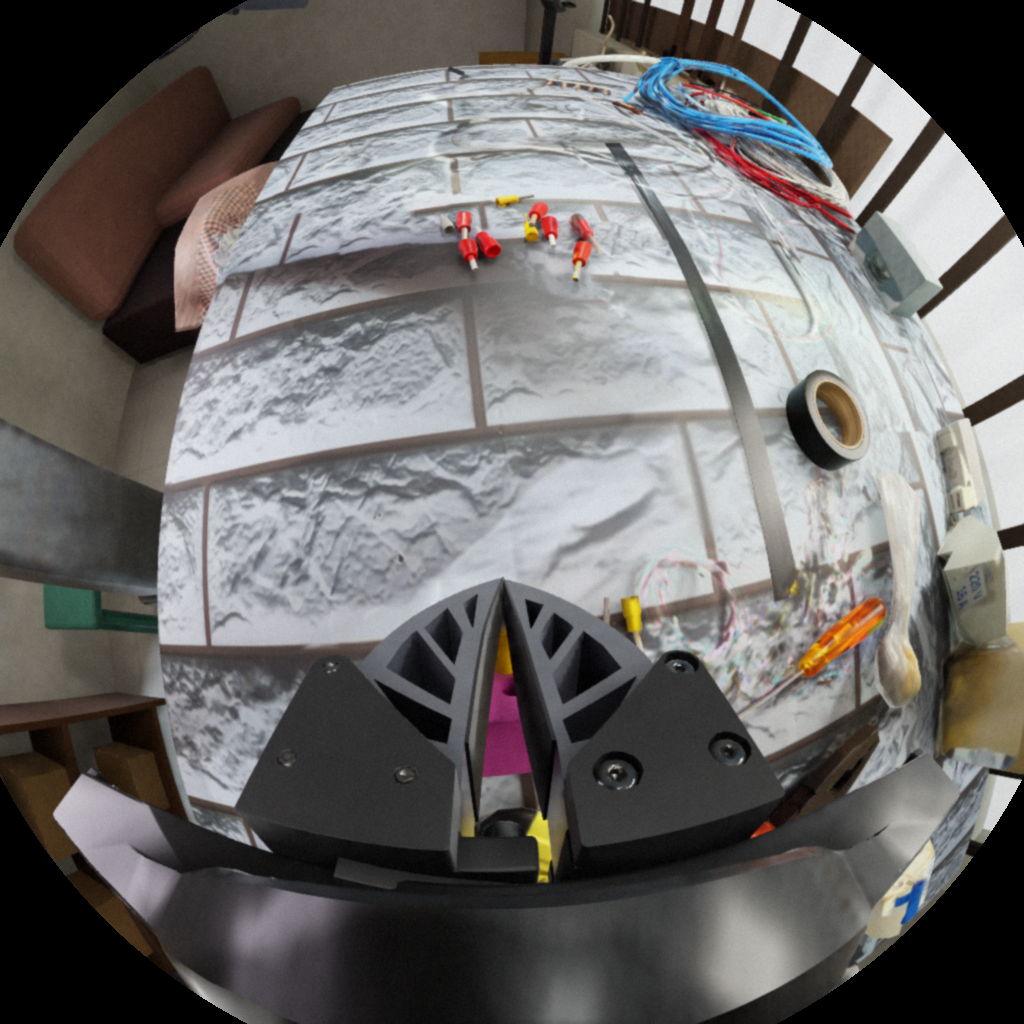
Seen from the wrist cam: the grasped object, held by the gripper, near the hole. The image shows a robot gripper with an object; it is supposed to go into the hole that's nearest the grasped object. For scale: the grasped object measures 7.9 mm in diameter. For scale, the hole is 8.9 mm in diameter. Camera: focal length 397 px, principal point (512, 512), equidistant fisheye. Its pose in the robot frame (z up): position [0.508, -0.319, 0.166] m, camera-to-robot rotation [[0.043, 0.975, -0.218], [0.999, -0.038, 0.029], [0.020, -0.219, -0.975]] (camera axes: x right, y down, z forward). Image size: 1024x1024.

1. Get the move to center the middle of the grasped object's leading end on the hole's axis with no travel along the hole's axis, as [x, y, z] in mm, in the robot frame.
[4.4, 2.1, 7.7]
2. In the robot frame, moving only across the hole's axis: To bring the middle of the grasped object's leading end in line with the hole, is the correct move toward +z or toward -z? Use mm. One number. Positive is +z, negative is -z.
8
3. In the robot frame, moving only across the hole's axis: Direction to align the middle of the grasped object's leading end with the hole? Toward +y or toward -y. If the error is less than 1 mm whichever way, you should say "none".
+y
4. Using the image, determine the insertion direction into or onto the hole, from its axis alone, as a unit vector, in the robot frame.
[0.87, 0.00, -0.49]
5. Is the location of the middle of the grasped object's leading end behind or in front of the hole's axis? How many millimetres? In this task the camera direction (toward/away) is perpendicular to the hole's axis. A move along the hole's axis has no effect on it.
9 mm behind
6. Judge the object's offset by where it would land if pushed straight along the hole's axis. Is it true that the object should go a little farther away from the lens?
No
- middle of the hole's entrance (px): (513, 686)
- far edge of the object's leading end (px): (505, 660)
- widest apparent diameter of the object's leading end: 24 px
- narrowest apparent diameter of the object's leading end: 15 px
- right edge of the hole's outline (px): (527, 685)
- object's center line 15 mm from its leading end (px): (503, 630)
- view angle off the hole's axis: 48.0°
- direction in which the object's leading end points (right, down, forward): [0.04, 0.96, 0.29]
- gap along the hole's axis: 1 mm
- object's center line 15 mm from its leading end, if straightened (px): (504, 630)
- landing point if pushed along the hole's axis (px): (505, 669)
